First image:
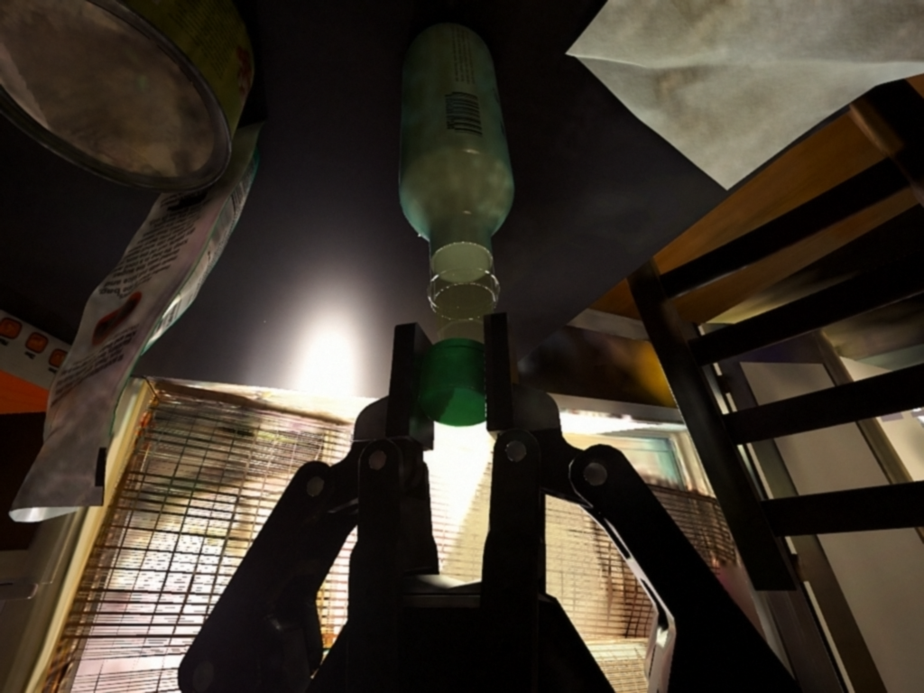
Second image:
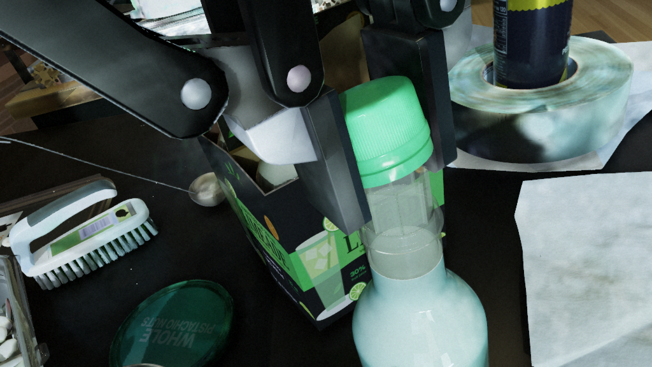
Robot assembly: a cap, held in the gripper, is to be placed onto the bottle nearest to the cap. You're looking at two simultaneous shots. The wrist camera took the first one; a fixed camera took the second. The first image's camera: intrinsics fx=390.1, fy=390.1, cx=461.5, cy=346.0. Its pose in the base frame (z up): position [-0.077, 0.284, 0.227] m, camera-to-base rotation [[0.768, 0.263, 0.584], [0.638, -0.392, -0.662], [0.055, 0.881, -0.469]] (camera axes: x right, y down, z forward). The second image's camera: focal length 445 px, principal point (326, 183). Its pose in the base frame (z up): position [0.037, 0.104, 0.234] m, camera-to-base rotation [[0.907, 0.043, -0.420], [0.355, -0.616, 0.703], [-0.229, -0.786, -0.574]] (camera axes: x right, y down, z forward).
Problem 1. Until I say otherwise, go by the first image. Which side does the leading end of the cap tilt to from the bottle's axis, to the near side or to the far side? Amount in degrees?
Far side, 13°

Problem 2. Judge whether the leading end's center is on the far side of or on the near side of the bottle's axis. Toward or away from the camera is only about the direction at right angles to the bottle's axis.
Far side

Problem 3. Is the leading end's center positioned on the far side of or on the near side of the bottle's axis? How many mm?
Far side, 5 mm

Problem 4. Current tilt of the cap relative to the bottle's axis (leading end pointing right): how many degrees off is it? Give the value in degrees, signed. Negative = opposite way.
6
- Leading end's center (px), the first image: (460, 362)
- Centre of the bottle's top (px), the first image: (466, 335)
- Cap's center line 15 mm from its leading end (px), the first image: (458, 399)
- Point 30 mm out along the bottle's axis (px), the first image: (472, 420)
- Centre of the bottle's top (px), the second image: (390, 172)
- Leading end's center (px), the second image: (385, 161)
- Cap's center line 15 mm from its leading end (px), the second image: (364, 109)
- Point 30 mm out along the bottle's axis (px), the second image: (371, 71)
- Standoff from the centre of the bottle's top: 8 mm
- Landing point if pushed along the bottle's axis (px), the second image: (389, 185)
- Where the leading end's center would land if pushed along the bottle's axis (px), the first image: (459, 342)

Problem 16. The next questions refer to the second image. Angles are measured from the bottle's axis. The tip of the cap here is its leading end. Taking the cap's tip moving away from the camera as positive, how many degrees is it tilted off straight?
-10°
